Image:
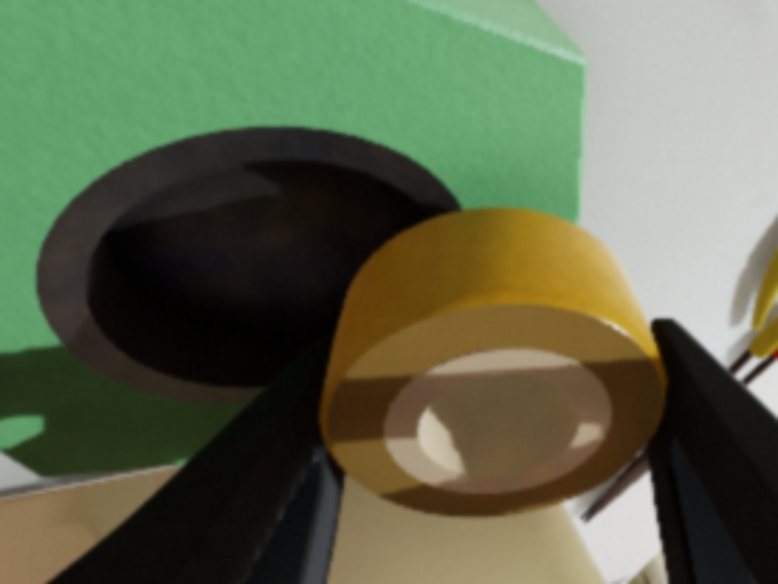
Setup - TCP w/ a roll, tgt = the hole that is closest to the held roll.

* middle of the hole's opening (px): (288, 291)
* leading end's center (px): (491, 322)
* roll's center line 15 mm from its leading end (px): (498, 405)
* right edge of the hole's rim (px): (445, 253)
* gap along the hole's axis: 9 mm
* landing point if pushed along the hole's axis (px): (475, 280)
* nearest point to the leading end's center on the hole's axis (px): (291, 341)

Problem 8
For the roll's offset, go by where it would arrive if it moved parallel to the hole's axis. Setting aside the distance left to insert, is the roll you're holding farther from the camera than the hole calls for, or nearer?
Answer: Farther

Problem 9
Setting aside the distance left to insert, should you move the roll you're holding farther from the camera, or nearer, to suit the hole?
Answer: Nearer

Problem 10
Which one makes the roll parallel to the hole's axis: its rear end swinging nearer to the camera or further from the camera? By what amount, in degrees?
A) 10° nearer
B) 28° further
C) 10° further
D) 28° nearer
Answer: C

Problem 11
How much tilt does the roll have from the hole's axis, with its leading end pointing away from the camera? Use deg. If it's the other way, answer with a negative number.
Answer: 10
